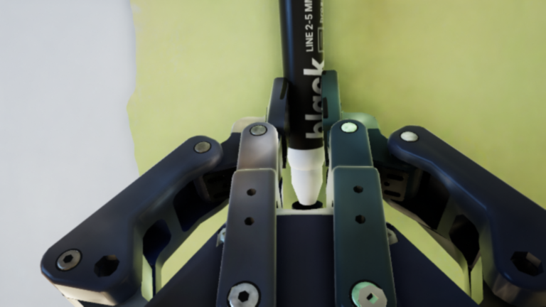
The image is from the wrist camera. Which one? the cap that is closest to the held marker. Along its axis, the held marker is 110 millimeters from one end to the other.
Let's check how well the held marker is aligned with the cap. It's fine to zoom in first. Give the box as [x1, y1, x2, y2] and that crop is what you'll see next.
[270, 100, 390, 220]
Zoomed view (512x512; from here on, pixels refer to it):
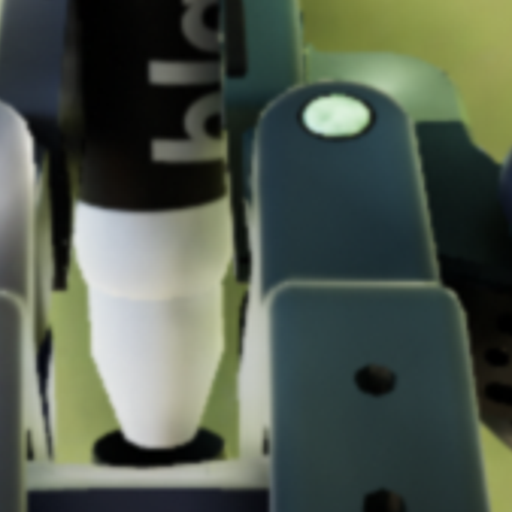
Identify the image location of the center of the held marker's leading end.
(160, 432)
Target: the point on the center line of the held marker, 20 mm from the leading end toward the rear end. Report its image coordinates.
(154, 264)
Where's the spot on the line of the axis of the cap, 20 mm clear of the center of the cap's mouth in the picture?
(149, 275)
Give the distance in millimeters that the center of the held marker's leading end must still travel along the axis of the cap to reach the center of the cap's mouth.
1.3 mm
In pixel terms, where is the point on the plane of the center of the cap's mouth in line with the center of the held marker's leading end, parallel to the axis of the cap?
(160, 443)
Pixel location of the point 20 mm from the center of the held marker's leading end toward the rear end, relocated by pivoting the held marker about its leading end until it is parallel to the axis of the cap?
(151, 259)
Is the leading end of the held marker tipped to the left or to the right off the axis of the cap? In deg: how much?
1° left
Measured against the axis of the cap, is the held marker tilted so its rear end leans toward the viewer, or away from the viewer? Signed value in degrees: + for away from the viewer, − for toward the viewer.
-5
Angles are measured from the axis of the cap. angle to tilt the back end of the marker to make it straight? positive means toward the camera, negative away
-5°
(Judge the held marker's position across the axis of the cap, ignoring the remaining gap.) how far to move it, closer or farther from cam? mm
closer, 1.6 mm
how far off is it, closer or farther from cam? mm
farther, 1.6 mm
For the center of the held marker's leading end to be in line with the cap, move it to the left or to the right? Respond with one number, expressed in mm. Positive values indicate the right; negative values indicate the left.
-0.3
